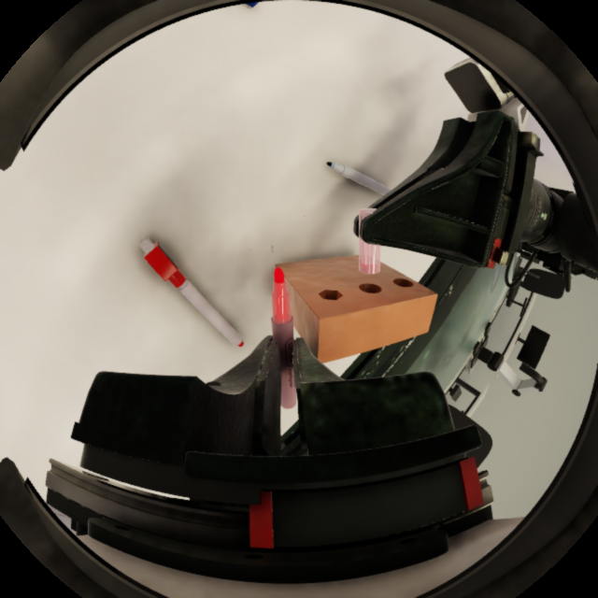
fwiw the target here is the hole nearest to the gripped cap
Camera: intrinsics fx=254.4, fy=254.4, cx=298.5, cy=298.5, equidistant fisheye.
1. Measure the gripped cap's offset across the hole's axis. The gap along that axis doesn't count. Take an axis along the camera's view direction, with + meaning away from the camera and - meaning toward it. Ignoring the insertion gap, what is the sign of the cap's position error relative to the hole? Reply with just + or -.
+
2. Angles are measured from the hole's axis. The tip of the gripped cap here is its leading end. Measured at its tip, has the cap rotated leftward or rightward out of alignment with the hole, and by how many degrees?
Rightward, 5°
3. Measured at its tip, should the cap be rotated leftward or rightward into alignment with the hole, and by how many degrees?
Leftward, 5°
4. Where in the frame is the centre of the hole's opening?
(370, 288)
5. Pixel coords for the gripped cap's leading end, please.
(369, 270)
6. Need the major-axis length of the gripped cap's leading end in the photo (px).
21
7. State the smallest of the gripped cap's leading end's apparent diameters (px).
8
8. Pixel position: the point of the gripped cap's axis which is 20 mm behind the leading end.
(369, 239)
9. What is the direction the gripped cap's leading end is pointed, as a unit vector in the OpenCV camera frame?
[0.09, 0.88, 0.46]
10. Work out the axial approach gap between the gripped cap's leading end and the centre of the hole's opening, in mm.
11.1
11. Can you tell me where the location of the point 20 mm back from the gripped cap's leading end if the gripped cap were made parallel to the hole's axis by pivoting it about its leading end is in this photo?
(372, 239)
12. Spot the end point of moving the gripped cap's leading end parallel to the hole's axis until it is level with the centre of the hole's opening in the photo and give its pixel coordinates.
(367, 285)
